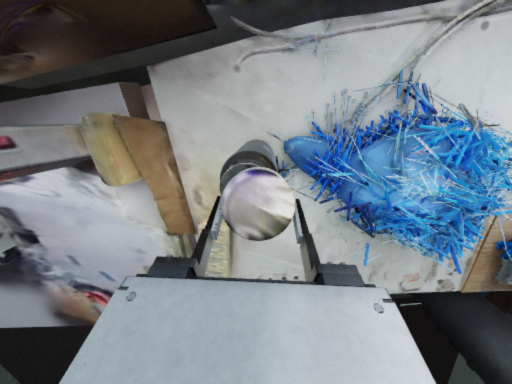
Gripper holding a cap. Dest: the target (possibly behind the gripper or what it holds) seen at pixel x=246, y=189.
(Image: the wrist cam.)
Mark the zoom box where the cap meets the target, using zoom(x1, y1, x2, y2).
zoom(180, 130, 330, 280)
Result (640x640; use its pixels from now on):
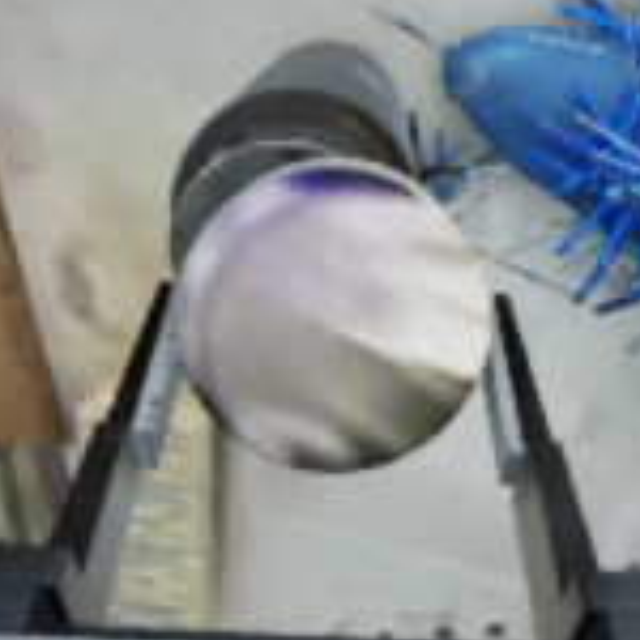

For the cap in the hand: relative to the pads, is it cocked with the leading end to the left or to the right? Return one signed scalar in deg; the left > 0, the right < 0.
-1

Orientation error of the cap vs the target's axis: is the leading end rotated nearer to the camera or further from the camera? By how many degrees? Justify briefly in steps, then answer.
Leading end at (334, 297)
20 mm back along its center line: (331, 320)
If it were straight, that would be at (329, 332)
The difference has a component of 11.5 px nearer to the camera
At about 4.1 px/mm, that's 11.5 / 4.1 = 2.8 mm
Its tail end leans asin(2.8 / 20) = 8° that way, so its leading end points further from the camera
=> 8° further

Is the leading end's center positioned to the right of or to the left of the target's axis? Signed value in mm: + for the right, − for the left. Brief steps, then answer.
Leading end at (334, 297), target at (282, 253)
Gap along the axis ≈ 10.1 mm
Pushed straight on, it lands at (336, 281)
Its miss has a component of 58.8 px to the right
Scale that way ≈ 3.9 px/mm
Offset = 58.8 / 3.9 = 15.1 mm
=> 15.1

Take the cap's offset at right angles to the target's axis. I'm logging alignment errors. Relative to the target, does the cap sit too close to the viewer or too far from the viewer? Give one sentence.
It sits too far from the viewer.

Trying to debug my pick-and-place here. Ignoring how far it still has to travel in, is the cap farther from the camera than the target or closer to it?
Farther
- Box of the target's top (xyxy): [168, 140, 397, 355]
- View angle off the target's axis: 21°
